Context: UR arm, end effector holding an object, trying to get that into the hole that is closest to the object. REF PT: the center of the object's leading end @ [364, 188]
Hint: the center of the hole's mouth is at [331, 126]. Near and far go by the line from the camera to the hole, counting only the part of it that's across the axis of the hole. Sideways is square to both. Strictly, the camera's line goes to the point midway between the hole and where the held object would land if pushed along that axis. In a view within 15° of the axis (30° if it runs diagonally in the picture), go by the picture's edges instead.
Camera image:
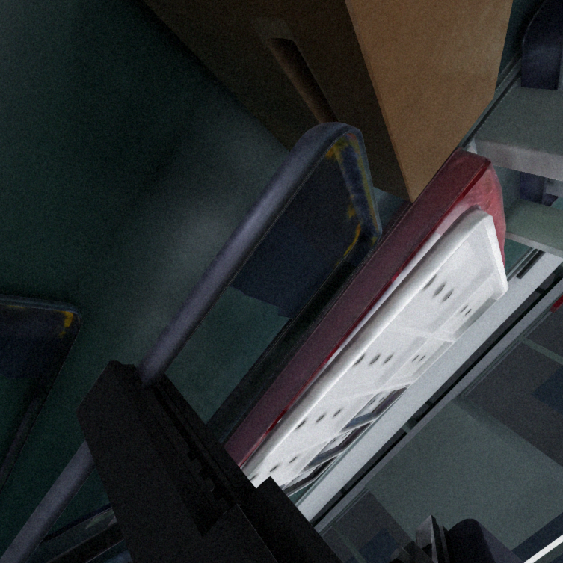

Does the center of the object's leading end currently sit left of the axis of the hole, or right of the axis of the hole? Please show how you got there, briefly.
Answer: Leading end at [364, 188], hole at [331, 126]
Gap along the axis ≈ 11.8 mm
Pushed straight in, it lands at [390, 151]
Its miss has a component of 63.7 px right
Scale that way ≈ 3.45 px/mm
Offset = 63.7 / 3.45 = 18.5 mm
Answer: right

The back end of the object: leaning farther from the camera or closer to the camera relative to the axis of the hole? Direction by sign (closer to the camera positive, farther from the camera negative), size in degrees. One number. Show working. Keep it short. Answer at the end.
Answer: Leading end at [364, 188]
50 mm back along its center line: [262, 319]
If it were straight, that would be at [271, 320]
The difference has a component of 5.7 px closer to the camera
At about 0.88 px/mm, that's 5.7 / 0.88 = 6.5 mm
Its back end leans asin(6.5 / 50) = 7° that way, so its leading end points farther from the camera
Answer: 7

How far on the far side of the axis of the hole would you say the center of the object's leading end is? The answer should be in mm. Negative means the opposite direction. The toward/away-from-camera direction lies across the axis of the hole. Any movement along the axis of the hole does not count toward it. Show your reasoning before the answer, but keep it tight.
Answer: Leading end at [364, 188], hole at [331, 126]
Gap along the axis ≈ 11.8 mm
Pushed straight in, it lands at [390, 151]
Its miss has a component of 3.6 px closer to the camera
Scale that way ≈ 1.13 px/mm
Offset = 3.6 / 1.13 = 3.2 mm
Answer: -3.2

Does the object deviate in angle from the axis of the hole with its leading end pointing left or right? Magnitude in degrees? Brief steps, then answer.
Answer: Leading end at [364, 188]
50 mm back along its center line: [262, 319]
If it were straight, that would be at [271, 320]
The difference has a component of 8.9 px left
At about 3.09 px/mm, that's 8.9 / 3.09 = 2.9 mm
Its back end leans asin(2.9 / 50) = 3° that way, so its leading end points right
Answer: right, 3°

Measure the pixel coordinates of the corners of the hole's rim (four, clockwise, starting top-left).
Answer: [260, 35], [292, 39], [369, 176], [349, 168]

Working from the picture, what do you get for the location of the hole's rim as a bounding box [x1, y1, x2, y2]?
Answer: [260, 35, 369, 176]

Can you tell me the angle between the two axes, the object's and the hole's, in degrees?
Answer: 8°
